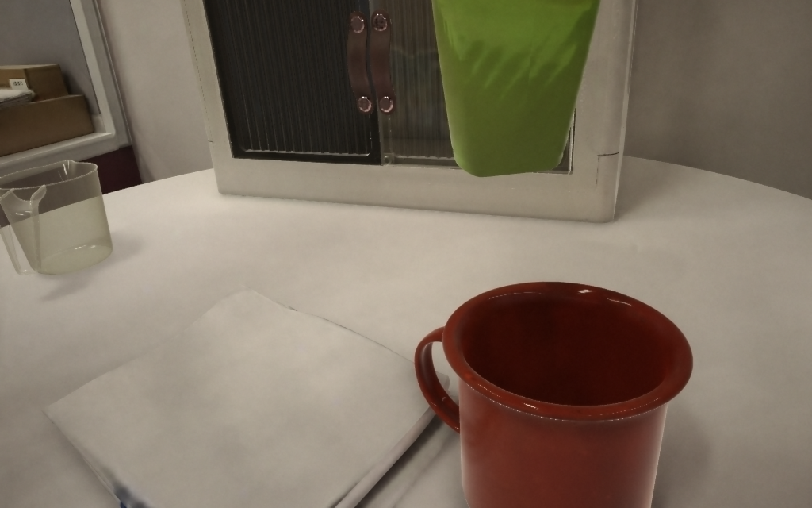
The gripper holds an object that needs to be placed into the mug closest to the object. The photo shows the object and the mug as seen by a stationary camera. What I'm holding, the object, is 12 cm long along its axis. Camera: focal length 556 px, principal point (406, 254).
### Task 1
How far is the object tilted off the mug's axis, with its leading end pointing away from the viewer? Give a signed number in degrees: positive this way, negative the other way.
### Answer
15
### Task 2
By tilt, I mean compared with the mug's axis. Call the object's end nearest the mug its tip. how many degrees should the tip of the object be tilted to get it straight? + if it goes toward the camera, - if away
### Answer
+15°
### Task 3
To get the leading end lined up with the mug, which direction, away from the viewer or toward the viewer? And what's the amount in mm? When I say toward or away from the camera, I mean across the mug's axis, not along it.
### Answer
away, 17.6 mm
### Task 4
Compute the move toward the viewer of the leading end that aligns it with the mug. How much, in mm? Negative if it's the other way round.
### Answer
-17.6
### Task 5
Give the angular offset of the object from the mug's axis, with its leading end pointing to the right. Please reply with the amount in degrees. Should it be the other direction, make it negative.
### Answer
-3
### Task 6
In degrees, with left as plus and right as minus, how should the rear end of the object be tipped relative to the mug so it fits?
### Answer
+3°
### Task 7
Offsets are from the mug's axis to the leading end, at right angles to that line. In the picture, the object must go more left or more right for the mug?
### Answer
More right
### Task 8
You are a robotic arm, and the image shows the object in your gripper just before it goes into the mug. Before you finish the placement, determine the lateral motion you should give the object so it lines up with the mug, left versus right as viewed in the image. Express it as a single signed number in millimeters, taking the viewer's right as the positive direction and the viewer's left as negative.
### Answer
+20.4 mm
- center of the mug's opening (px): (561, 333)
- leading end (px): (507, 155)
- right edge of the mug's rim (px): (678, 341)
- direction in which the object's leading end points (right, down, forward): [0.07, 0.77, 0.64]
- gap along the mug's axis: 74.3 mm
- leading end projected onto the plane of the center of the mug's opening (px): (504, 355)
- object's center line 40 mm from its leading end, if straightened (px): (508, 15)
